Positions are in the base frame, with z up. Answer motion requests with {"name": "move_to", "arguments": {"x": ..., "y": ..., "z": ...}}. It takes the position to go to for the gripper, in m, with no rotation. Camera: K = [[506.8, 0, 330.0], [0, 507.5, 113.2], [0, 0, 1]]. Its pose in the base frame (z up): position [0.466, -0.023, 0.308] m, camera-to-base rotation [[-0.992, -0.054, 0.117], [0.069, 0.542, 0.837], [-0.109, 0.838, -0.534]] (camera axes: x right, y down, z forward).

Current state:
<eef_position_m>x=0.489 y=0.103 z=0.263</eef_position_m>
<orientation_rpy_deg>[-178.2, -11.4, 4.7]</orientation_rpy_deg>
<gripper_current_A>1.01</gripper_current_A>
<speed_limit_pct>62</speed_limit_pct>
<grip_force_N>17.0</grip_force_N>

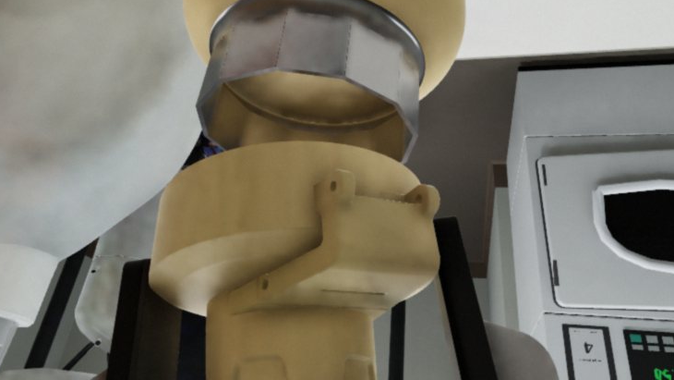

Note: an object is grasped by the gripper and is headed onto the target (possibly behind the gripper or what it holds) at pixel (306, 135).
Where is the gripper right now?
x=0.489 y=0.103 z=0.263

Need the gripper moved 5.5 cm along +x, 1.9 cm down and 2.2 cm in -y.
{"name": "move_to", "arguments": {"x": 0.544, "y": 0.081, "z": 0.244}}

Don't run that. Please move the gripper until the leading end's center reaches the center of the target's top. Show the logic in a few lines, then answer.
Now at x=0.489 y=0.103 z=0.263
Move by x=-0.001 y=-0.003 z=-0.022
x: 0.489 - 0.001 = 0.488
y: 0.103 - 0.003 = 0.100
z: 0.263 - 0.022 = 0.241
Answer: {"name": "move_to", "arguments": {"x": 0.488, "y": 0.100, "z": 0.241}}
